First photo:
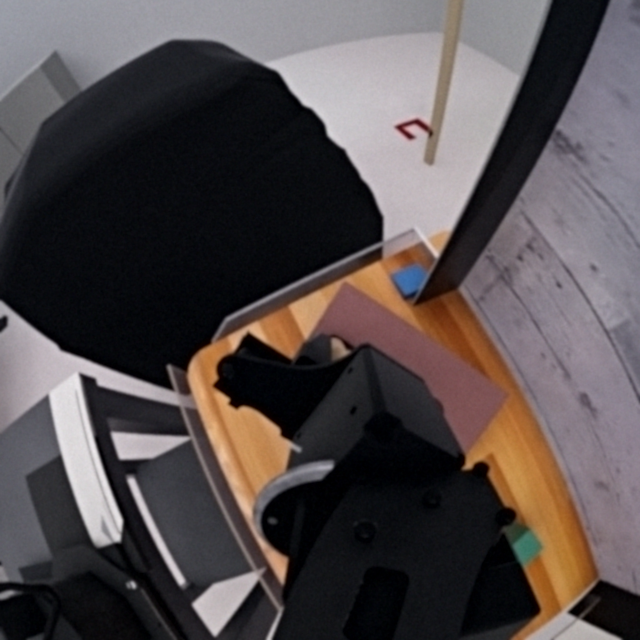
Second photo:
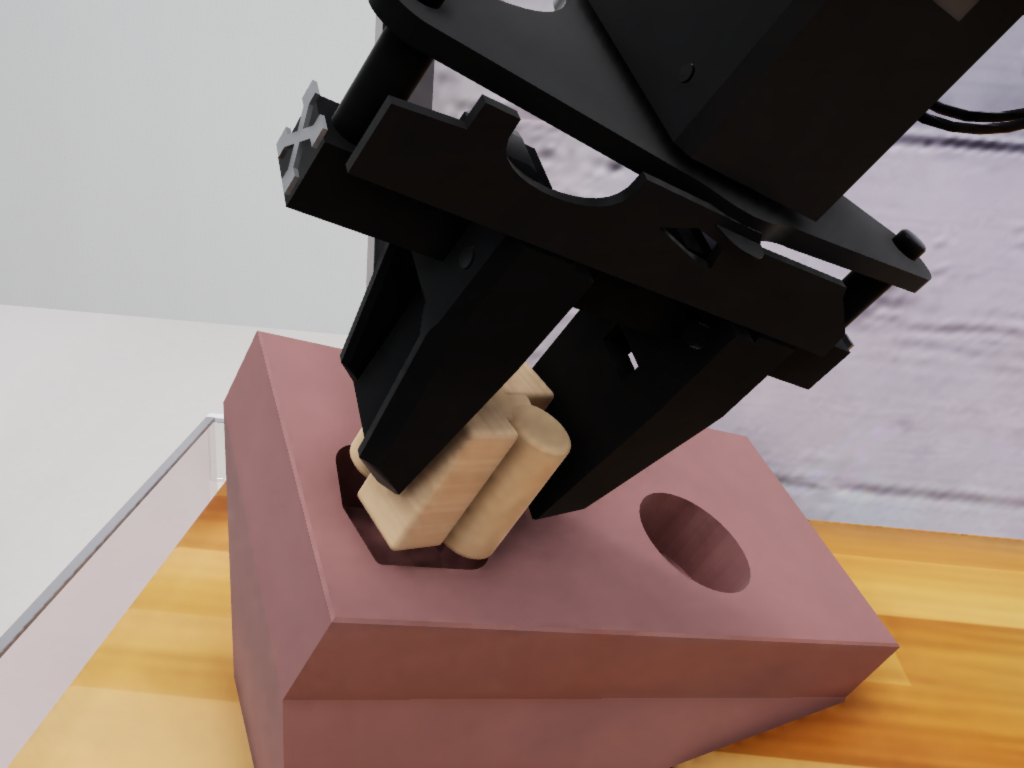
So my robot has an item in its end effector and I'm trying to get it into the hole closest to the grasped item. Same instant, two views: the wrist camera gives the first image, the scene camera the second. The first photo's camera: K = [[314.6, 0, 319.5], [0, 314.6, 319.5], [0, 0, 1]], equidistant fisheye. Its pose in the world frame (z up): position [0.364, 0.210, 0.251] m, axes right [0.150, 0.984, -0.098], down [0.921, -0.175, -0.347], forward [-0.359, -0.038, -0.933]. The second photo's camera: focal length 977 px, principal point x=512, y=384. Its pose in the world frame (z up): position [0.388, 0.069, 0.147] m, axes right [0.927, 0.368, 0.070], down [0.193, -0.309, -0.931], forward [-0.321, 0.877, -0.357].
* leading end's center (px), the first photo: x=336, y=364
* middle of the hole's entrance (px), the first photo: x=335, y=362
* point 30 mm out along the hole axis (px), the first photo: x=337, y=376
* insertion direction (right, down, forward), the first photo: [0.02, -0.11, 0.99]
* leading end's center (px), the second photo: x=423, y=501
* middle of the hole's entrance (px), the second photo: x=415, y=506
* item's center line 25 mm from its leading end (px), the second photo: x=495, y=396
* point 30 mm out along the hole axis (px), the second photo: x=496, y=379
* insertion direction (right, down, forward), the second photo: [-0.48, 0.74, 0.46]
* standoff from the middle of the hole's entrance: 1.9 mm
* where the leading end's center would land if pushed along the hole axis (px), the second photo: x=418, y=508
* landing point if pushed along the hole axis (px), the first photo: x=336, y=363
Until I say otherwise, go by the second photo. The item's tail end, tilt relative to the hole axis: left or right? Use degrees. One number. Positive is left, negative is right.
-2
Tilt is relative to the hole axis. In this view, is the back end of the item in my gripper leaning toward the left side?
No
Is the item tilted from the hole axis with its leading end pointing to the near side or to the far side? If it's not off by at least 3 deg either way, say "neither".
neither
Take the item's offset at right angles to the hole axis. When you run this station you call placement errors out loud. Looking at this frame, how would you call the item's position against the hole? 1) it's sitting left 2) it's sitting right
2
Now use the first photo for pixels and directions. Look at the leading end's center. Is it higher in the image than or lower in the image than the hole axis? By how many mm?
lower, 0.6 mm
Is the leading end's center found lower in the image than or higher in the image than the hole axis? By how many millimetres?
lower, 0.6 mm
